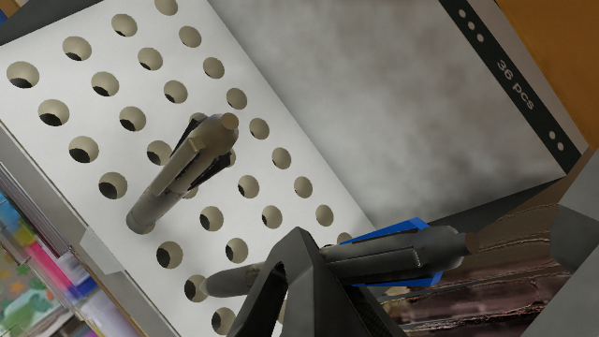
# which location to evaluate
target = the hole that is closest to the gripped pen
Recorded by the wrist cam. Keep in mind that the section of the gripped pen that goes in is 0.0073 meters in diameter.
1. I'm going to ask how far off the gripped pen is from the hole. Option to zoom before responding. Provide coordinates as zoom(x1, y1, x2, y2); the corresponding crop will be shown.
zoom(150, 237, 250, 337)
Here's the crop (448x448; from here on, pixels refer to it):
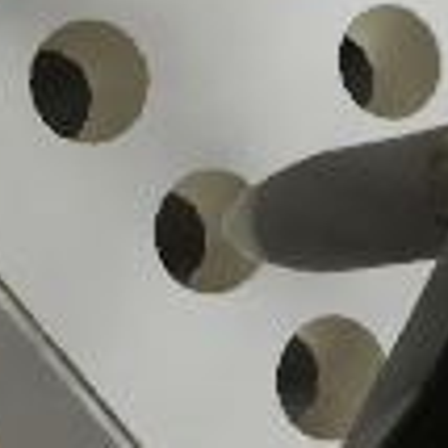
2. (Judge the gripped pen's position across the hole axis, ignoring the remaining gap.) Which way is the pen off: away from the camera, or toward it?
away
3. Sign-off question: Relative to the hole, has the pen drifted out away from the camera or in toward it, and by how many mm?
Out away from the camera, 2.0 mm
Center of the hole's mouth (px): (213, 231)
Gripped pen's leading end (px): (233, 227)
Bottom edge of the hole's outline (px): (222, 294)
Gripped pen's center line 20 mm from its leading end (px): (323, 212)
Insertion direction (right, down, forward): [-0.53, 0.26, 0.80]
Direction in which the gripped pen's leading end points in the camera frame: [-0.56, 0.25, 0.79]
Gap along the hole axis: 0.2 mm
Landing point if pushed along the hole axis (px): (233, 228)
